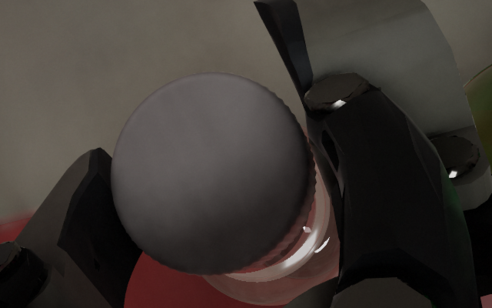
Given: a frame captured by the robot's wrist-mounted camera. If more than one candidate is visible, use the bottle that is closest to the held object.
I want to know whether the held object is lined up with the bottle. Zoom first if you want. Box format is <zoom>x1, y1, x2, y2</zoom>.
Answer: <zoom>110, 28, 390, 308</zoom>
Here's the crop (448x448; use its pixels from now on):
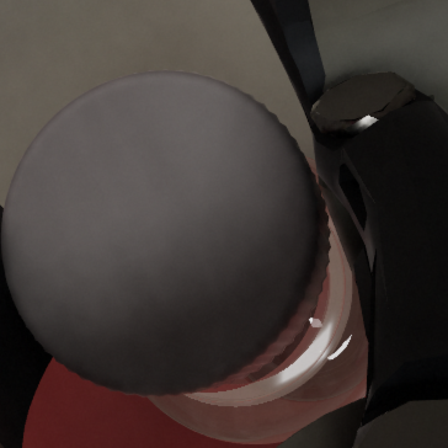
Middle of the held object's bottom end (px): (184, 241)
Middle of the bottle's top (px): (225, 282)
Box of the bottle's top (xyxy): [114, 168, 342, 402]
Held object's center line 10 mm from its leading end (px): (166, 233)
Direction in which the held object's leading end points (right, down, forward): [0.20, 0.16, 0.97]
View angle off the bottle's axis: 12 degrees
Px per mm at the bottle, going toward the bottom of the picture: 5.7
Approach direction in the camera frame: [0.20, 0.17, 0.96]

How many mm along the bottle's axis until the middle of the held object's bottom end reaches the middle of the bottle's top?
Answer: Hard to tell when looking along the axis: roughly 17 to 32 mm. A side view would help.
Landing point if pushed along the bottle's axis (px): (220, 260)

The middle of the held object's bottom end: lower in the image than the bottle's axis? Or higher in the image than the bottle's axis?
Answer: Higher

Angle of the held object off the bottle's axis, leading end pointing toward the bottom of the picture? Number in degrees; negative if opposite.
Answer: -1

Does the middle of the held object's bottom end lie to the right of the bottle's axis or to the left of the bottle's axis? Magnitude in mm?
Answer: Left, 1 mm

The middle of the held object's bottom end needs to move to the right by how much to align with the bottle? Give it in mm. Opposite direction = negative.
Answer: 1

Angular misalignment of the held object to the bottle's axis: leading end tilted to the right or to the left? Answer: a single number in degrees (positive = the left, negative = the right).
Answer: 0
